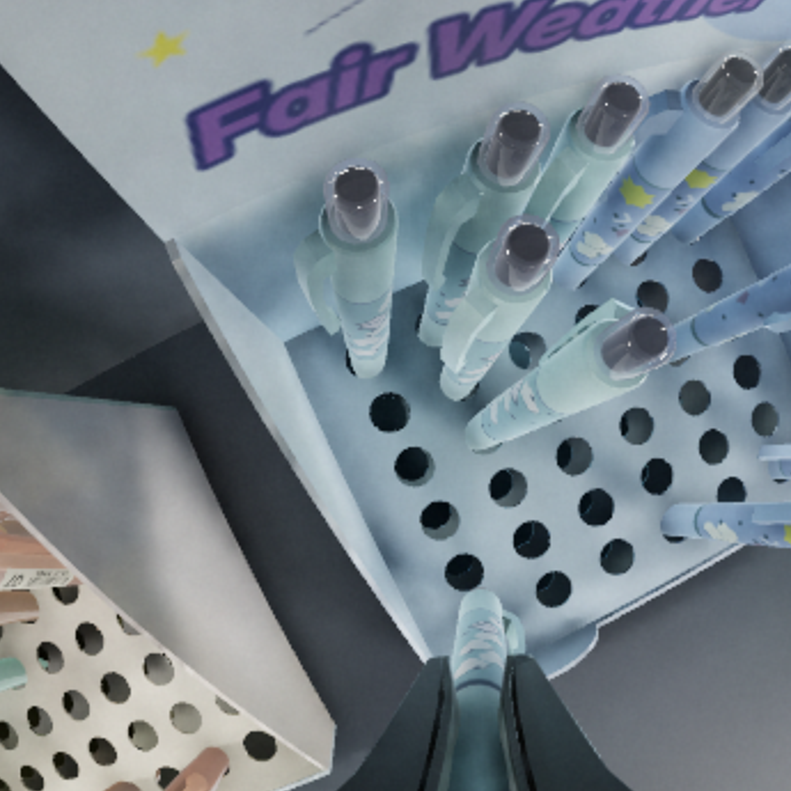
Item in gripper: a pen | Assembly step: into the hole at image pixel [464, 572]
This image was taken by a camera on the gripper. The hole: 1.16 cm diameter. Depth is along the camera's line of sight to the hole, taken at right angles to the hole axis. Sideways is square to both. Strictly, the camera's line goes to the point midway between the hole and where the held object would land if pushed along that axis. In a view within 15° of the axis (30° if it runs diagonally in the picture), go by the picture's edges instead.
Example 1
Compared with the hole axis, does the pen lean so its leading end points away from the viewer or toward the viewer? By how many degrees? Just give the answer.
6.8° away
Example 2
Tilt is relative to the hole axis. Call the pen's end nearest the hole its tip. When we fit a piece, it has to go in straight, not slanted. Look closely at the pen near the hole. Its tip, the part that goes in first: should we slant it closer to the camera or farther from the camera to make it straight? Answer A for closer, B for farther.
A
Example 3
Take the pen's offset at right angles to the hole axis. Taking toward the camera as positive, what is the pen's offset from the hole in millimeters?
-9.1 mm
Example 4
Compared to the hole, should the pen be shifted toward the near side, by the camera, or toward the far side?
Toward the near side, 9.1 mm.
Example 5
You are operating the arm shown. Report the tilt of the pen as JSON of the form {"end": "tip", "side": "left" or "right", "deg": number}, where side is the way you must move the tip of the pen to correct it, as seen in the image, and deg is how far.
{"end": "tip", "side": "left", "deg": 6.0}
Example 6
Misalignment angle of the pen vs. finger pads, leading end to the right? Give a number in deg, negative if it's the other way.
0.7
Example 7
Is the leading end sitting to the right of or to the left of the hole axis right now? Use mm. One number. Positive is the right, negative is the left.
0.6
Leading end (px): (481, 599)
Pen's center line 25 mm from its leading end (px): (480, 619)
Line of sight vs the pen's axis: 11.9°
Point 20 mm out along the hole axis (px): (473, 589)
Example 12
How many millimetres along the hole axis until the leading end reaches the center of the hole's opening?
Unclear from nearly end-on: probably 0 to 13 mm. A look from the side would settle it.
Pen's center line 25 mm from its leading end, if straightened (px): (494, 624)
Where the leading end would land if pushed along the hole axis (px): (480, 598)
